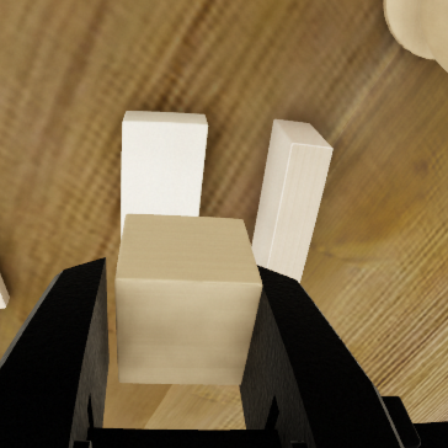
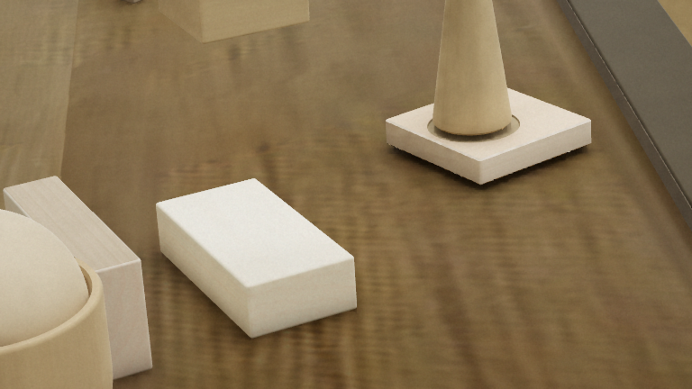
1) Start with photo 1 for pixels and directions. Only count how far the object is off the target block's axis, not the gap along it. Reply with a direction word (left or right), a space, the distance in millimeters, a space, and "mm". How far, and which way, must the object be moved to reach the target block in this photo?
left 5.6 mm
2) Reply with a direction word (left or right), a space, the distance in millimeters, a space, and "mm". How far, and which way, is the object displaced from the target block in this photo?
right 5.6 mm
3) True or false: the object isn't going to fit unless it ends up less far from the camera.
False
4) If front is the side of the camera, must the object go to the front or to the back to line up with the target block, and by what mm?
To the back, 11.3 mm.
